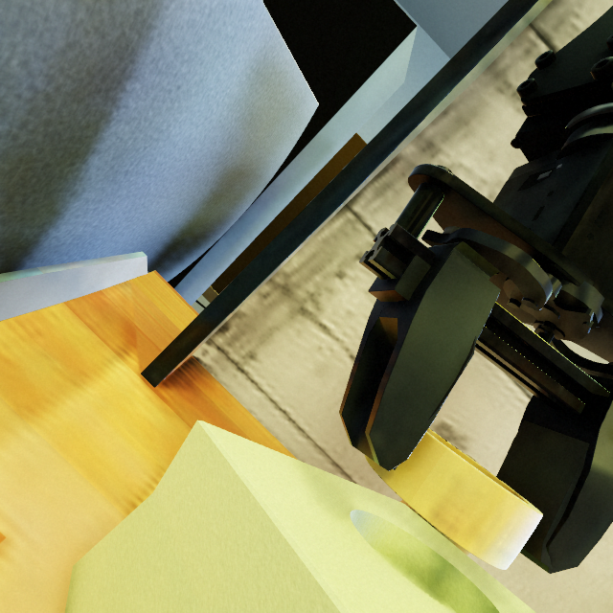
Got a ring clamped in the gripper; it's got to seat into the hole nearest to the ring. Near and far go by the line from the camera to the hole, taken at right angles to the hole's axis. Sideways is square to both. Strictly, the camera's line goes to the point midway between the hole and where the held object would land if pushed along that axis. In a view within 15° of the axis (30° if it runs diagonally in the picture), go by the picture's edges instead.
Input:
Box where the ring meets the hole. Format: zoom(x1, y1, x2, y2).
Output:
zoom(260, 293, 580, 613)
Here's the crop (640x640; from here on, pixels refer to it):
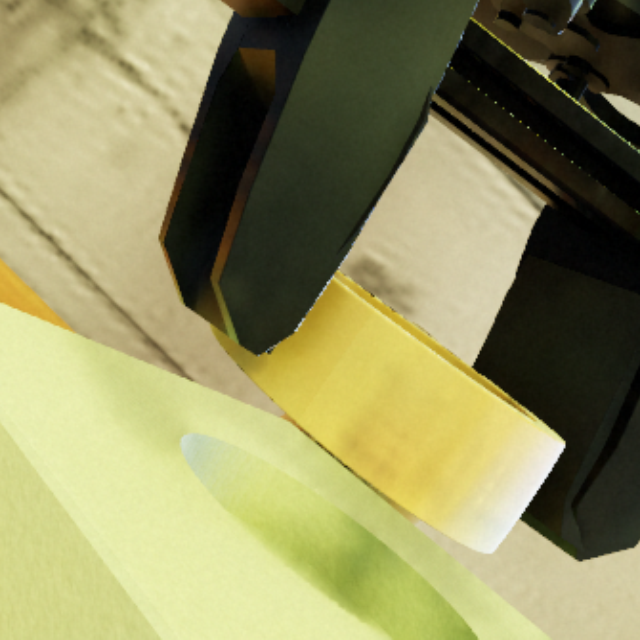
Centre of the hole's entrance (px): [325, 538]
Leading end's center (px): [342, 424]
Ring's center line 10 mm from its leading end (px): [387, 358]
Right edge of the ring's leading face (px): [493, 547]
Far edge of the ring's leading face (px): [354, 406]
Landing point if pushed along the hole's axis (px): [290, 519]
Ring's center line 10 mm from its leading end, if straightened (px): [380, 353]
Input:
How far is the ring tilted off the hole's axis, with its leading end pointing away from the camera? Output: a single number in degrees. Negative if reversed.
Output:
1.7
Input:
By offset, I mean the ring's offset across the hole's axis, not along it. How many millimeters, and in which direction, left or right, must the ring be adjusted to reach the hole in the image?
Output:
4 mm, right
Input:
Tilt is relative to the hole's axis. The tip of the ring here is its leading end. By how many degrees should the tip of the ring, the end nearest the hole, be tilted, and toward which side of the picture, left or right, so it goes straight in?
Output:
5.7° to the right
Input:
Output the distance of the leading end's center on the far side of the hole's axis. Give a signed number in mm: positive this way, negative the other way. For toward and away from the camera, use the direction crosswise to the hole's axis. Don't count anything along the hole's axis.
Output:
-3
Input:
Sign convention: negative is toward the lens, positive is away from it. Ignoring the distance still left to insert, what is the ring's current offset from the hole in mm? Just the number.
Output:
-3
